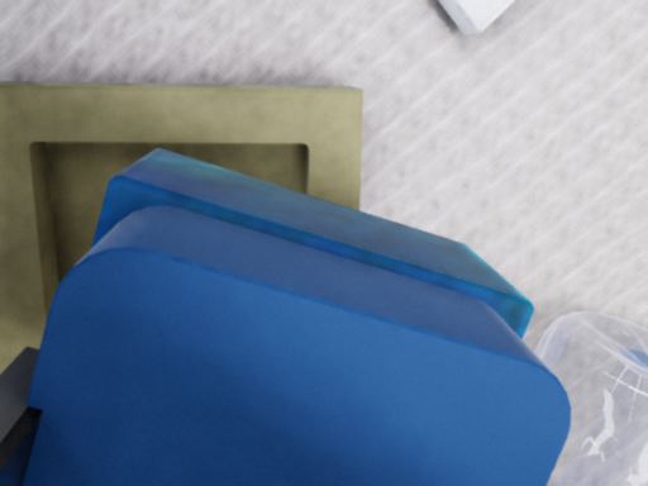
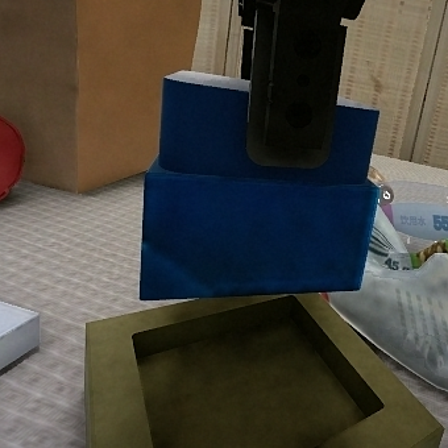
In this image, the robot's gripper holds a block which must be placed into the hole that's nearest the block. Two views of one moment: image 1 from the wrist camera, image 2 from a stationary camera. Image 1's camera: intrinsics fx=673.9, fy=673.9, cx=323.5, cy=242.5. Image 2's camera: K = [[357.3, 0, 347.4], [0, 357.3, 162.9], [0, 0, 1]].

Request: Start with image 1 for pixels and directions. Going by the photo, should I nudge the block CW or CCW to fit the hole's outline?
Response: Nudge it 18° CCW.

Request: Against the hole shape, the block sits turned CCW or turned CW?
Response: CW

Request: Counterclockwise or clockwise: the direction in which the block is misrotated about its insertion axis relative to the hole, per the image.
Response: clockwise

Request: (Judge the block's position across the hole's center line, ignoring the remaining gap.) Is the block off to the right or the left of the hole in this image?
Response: The right

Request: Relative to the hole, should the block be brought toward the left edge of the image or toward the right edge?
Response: It should be brought toward the left edge.

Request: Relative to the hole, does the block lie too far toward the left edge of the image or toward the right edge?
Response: It lies too far toward the right edge.
